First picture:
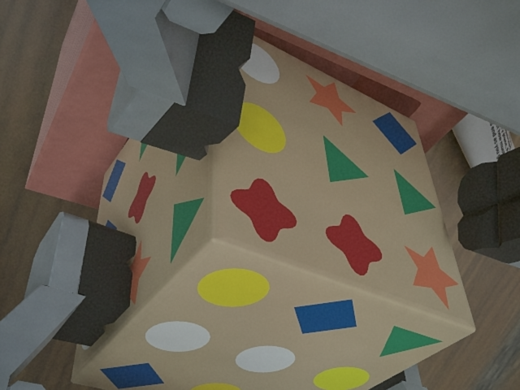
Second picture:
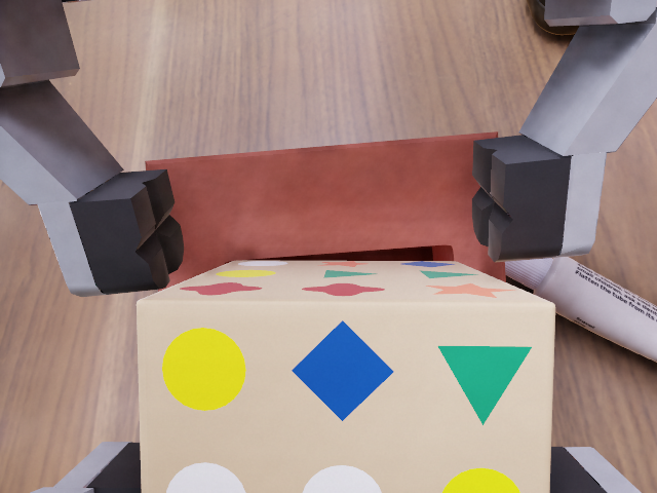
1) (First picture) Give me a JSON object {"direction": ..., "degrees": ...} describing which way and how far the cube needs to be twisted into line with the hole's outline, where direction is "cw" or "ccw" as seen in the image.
{"direction": "ccw", "degrees": 4.4}

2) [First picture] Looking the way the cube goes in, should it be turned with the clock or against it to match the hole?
Against it

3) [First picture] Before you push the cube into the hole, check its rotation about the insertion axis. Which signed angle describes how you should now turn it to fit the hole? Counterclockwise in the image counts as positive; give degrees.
+4.4°

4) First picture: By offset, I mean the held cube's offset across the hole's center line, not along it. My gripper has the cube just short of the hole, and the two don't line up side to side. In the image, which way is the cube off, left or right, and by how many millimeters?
Left, 0.8 mm
